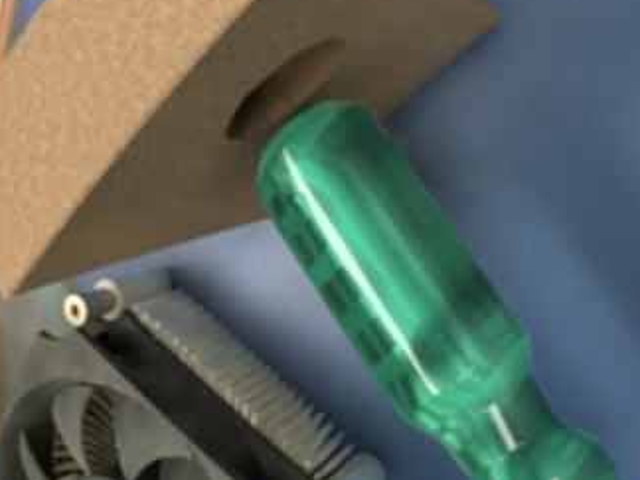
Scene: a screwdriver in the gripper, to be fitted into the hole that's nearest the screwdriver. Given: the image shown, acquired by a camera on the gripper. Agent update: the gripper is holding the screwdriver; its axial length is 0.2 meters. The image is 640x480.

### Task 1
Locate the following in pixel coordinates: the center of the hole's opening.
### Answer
(285, 89)
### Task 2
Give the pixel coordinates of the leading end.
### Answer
(298, 133)
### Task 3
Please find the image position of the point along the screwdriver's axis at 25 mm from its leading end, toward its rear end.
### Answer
(379, 248)
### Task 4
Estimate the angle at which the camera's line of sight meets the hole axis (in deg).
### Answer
70
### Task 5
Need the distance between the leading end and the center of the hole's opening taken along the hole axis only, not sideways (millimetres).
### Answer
5
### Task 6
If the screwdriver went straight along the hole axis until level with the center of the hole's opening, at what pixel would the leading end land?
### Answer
(283, 112)
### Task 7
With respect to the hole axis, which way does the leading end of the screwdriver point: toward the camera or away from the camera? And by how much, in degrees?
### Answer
4° away
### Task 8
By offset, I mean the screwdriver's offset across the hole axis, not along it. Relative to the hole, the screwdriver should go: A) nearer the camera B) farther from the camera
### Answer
A
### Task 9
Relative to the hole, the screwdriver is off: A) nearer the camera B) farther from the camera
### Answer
B
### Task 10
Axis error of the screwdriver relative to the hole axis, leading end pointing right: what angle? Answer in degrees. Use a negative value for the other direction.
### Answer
+1
